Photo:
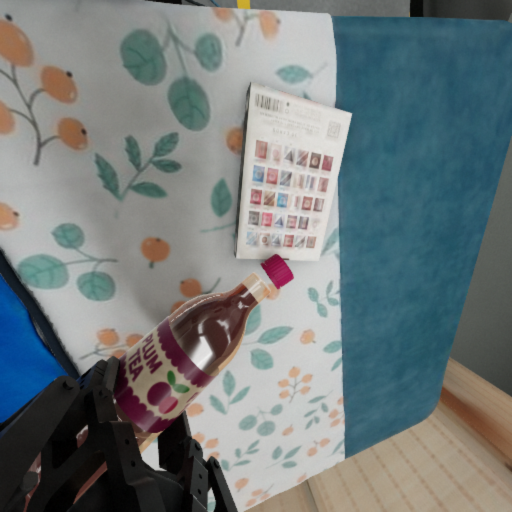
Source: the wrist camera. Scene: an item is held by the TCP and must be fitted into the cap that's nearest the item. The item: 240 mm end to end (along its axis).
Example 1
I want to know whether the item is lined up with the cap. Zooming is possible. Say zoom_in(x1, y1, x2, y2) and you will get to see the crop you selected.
zoom_in(170, 220, 300, 350)
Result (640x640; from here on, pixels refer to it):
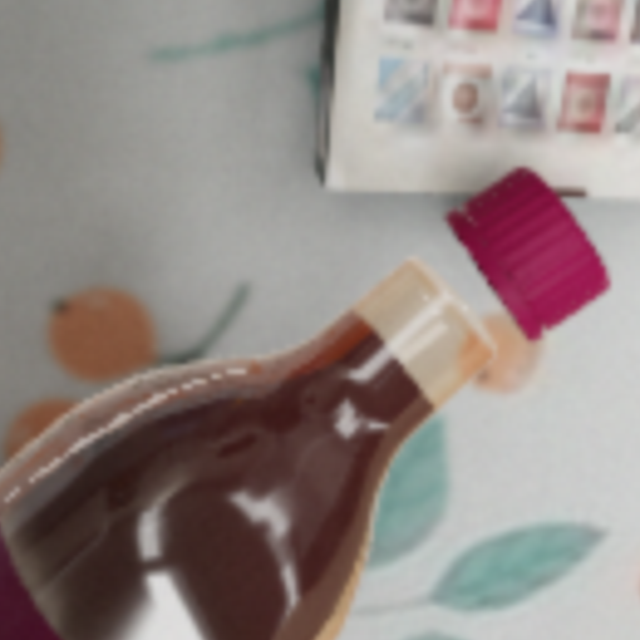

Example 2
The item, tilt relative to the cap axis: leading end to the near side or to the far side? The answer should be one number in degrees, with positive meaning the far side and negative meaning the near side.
+13

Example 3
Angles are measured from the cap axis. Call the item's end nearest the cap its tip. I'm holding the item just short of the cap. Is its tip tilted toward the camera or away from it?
Away from the camera.
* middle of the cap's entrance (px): [487, 279]
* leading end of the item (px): [452, 305]
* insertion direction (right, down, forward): [0.82, -0.58, 0.02]
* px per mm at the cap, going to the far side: 0.1
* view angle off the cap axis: 89 deg
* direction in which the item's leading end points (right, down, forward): [0.73, -0.63, 0.25]
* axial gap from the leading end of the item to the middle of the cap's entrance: 8.6 mm
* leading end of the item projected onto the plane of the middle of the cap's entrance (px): [488, 279]
